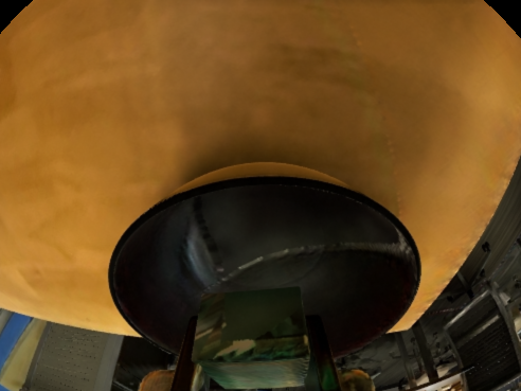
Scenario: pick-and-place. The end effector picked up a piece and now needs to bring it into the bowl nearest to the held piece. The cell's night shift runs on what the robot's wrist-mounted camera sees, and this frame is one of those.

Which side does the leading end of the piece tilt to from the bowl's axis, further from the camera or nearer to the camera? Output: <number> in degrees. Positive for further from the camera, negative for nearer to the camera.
0
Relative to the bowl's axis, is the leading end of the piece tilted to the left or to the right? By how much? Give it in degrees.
1 degree right
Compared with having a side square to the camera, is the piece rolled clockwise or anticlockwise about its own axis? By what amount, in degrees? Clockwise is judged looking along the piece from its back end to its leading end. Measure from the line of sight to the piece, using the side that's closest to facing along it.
8 degrees anticlockwise
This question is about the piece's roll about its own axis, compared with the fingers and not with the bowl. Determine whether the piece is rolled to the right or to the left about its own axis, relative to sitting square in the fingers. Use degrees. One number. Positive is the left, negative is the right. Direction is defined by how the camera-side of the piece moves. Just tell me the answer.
8
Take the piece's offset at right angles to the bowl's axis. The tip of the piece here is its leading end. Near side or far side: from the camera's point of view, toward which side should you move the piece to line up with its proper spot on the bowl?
Far side
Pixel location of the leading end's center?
(257, 316)
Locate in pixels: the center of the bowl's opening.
(267, 327)
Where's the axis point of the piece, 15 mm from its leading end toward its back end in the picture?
(257, 347)
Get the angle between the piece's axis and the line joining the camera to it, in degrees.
59
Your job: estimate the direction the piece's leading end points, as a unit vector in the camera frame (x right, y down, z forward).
[-0.01, -0.70, 0.72]
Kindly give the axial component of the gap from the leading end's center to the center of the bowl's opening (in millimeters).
7
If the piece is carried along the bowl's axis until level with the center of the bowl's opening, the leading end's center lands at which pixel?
(256, 302)
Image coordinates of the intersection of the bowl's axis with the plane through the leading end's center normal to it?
(268, 338)
